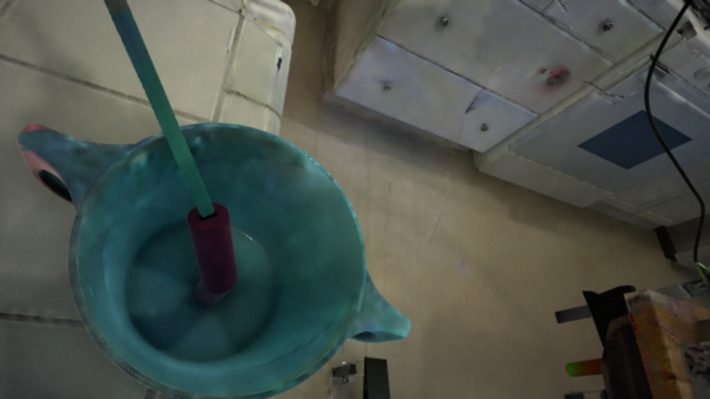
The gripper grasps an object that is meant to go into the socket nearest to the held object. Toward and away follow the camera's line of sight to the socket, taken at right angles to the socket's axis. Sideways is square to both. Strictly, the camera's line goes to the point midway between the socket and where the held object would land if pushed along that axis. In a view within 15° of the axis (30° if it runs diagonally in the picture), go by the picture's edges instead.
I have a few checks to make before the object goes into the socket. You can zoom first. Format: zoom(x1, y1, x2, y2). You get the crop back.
zoom(170, 150, 270, 250)
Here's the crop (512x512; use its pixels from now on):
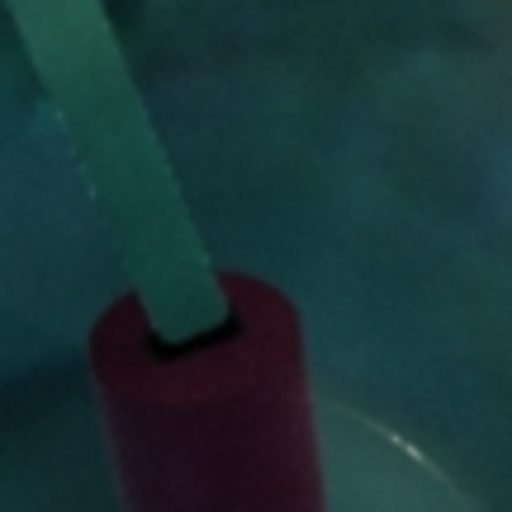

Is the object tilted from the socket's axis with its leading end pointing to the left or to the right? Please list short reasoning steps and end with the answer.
Leading end at (196, 329)
20 mm back along its center line: (87, 81)
If it were straight, that would be at (152, 94)
The difference has a component of 62.2 px to the left
At about 17.29 px/mm, that's 62.2 / 17.29 = 3.6 mm
Its rear end leans asin(3.6 / 20) = 10° that way, so its leading end points to the right
Final answer: right

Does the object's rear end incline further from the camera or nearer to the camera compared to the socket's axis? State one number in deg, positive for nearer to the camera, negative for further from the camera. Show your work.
If it were straight, the object would be seen about 48° from end-on
It's seen about 58° from end-on
Its rear end leans 58 - 48 = 10° further from the camera, so its leading end points nearer to the camera
Final answer: -10

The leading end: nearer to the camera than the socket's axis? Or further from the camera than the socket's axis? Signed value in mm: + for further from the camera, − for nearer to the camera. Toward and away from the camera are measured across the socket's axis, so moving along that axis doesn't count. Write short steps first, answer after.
Leading end at (196, 329), socket at (195, 335)
Gap along the axis ≈ 0.6 mm
Pushed straight in, it lands at (197, 335)
Its miss has a component of 1.3 px nearer to the camera
Scale that way ≈ 9.69 px/mm
Offset = 1.3 / 9.69 = 0.1 mm
Final answer: -0.1

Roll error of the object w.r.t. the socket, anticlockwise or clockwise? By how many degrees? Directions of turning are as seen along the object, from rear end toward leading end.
clockwise, 4°

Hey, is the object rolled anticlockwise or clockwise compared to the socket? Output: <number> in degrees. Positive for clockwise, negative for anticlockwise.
4

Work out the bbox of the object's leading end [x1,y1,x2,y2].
[161, 312, 231, 346]

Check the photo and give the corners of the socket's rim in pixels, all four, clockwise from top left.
(144, 337), (228, 308), (245, 332), (161, 362)

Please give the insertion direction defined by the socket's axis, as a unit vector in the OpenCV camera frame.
[-0.11, 0.76, 0.64]

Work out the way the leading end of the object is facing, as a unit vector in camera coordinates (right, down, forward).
[0.12, 0.80, 0.58]
